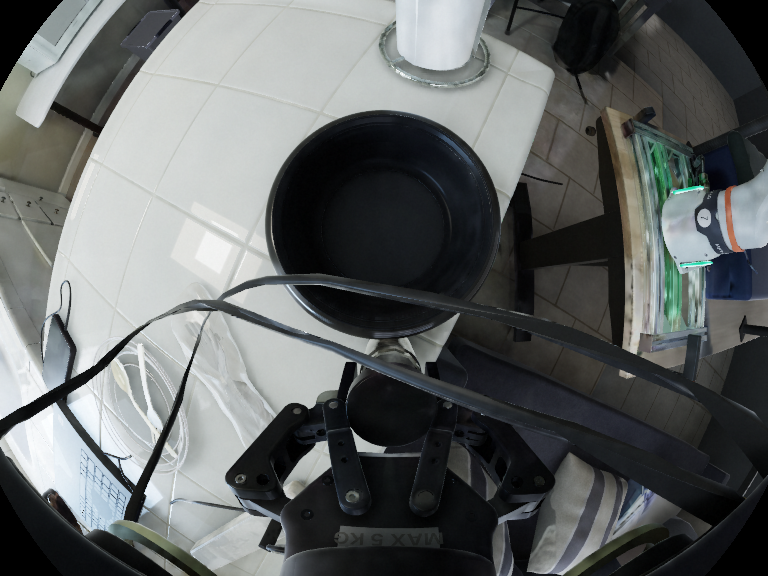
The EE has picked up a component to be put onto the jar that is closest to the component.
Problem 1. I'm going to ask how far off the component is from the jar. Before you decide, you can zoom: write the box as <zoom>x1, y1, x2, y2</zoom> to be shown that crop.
<zoom>310, 340, 450, 480</zoom>
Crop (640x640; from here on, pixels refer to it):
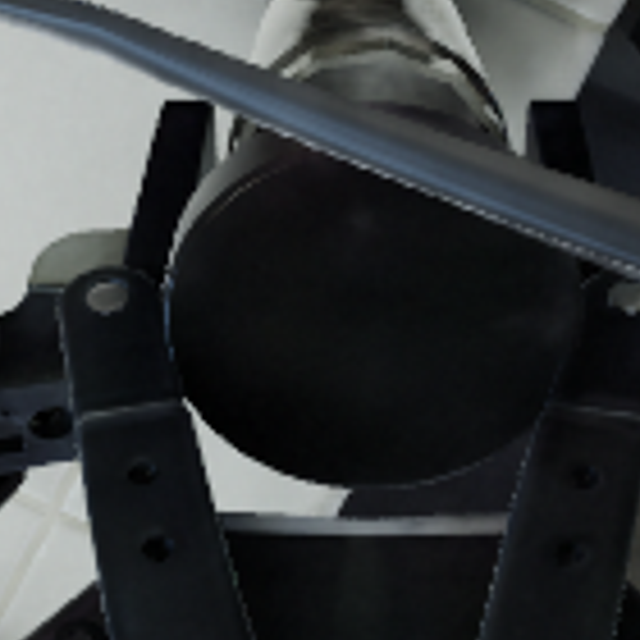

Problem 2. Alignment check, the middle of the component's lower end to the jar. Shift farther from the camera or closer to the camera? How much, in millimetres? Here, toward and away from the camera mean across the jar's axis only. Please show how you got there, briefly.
Leading end at (371, 281), jar at (370, 187)
Gap along the axis ≈ 33.3 mm
Pushed straight on, it lands at (367, 188)
Its miss has a component of 0.6 px farther from the camera
Scale that way ≈ 6.94 px/mm
Offset = 0.6 / 6.94 = 0.1 mm
Final answer: 0.1 mm closer

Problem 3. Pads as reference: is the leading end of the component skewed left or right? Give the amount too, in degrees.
2° left

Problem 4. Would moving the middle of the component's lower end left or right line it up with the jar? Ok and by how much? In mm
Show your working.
Leading end at (371, 281), jar at (370, 187)
Gap along the axis ≈ 33.3 mm
Pushed straight on, it lands at (367, 188)
Its miss has a component of 2.8 px left
Scale that way ≈ 7.44 px/mm
Offset = 2.8 / 7.44 = 0.4 mm
Final answer: 0.4 mm right
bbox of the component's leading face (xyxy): [172, 100, 570, 438]
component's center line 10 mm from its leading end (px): (373, 328)
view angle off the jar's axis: 19°
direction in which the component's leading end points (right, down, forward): [0.00, -0.14, 0.99]
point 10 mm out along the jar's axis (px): (371, 212)
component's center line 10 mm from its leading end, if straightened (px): (373, 317)
